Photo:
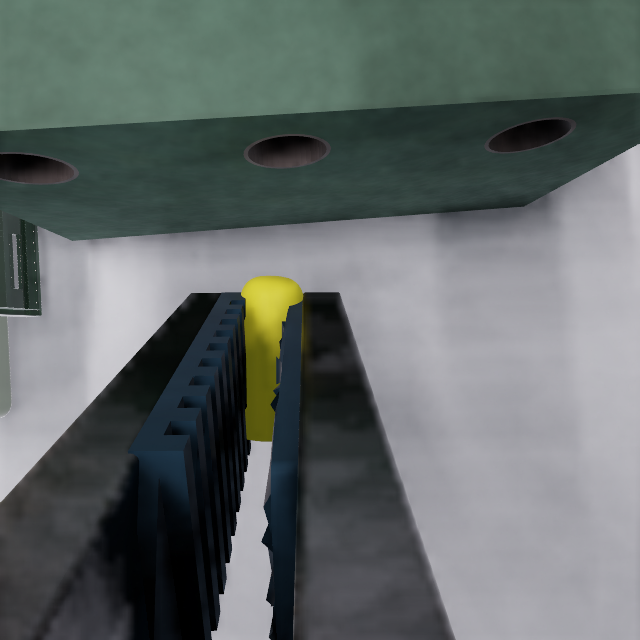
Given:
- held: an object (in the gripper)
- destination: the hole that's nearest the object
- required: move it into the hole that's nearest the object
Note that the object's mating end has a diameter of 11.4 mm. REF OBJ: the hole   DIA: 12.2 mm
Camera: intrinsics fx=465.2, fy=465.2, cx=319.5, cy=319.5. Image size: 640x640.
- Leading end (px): (273, 276)
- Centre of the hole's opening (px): (287, 152)
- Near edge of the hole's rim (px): (287, 136)
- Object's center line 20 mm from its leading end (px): (268, 400)
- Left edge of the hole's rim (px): (247, 155)
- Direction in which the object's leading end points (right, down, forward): [0.06, -0.98, -0.18]
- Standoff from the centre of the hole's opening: 19.1 mm
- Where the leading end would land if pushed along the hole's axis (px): (262, 153)
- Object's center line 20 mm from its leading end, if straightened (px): (284, 406)
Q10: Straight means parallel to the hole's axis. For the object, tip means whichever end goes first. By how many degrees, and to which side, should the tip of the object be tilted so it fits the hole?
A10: 8° to the left
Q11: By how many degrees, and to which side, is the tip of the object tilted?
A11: 8° to the right
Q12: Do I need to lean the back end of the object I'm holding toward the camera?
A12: Yes.
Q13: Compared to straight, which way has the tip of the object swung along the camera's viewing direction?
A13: Toward the camera
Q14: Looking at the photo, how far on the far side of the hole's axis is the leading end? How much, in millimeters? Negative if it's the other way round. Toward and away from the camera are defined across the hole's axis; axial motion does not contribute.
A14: -0.5
